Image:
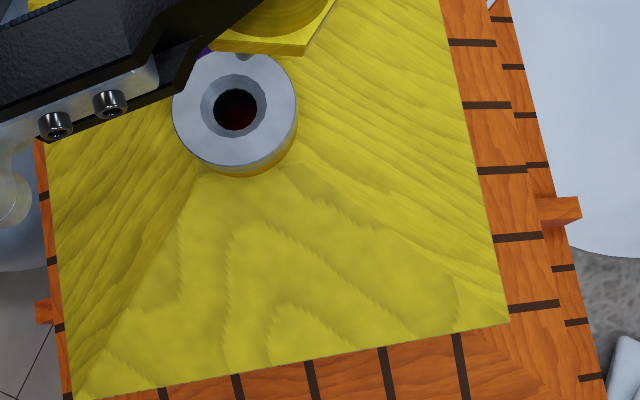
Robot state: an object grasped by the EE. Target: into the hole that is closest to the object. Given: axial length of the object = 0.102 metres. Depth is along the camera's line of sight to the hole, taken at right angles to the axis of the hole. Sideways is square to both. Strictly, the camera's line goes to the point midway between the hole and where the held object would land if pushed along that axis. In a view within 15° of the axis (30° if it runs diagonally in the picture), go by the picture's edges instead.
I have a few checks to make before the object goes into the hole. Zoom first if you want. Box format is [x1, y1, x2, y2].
[170, 0, 360, 190]
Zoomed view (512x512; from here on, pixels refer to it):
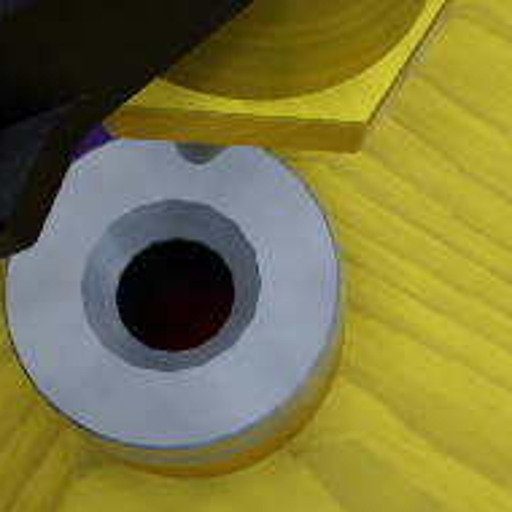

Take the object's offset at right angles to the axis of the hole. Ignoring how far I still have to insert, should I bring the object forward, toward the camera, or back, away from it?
I should bring it forward.

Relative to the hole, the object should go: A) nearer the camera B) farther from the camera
A
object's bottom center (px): (197, 144)
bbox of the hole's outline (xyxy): [88, 206, 253, 364]

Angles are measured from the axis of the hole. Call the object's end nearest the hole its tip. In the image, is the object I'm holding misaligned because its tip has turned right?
No

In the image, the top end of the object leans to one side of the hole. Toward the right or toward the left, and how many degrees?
Toward the right, 13°
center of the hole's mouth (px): (170, 285)
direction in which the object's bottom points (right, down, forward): [-0.16, 0.27, 0.95]
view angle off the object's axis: 25°
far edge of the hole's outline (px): (140, 212)
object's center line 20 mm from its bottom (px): (220, 35)
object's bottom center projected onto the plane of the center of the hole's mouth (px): (222, 209)
